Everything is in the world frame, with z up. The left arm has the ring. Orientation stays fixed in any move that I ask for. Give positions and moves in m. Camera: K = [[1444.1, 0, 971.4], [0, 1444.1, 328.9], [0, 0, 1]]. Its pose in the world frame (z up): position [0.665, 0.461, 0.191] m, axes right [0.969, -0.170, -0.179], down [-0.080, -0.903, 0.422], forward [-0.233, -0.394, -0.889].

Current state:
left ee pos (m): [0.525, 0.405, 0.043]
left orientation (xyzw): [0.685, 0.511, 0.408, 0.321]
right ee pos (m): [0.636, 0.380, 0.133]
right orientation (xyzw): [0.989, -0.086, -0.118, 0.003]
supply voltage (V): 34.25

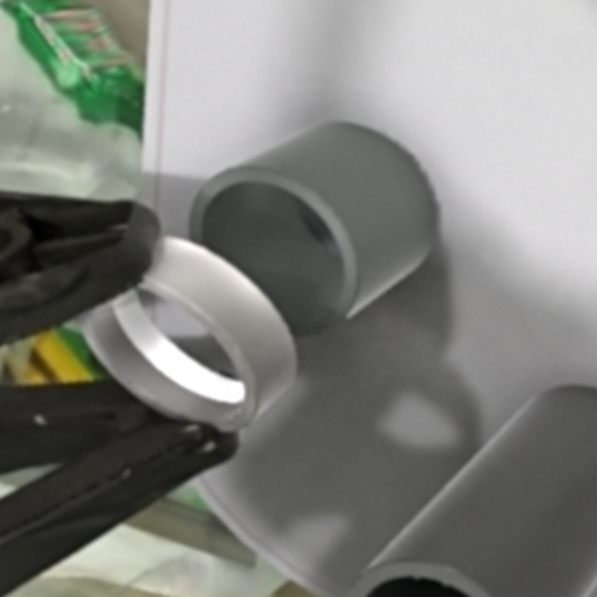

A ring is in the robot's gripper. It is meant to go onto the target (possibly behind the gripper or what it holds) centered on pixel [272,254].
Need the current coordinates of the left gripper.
[0.525, 0.405, 0.043]
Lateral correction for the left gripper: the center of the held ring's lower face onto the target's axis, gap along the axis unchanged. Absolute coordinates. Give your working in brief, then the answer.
Now at [0.525, 0.405, 0.043]
Move by [-0.002, 0.002, 0.000]
x: 0.525 - 0.002 = 0.523
y: 0.405 + 0.002 = 0.407
z: 0.043 + 0.000 = 0.043
Answer: [0.523, 0.407, 0.043]
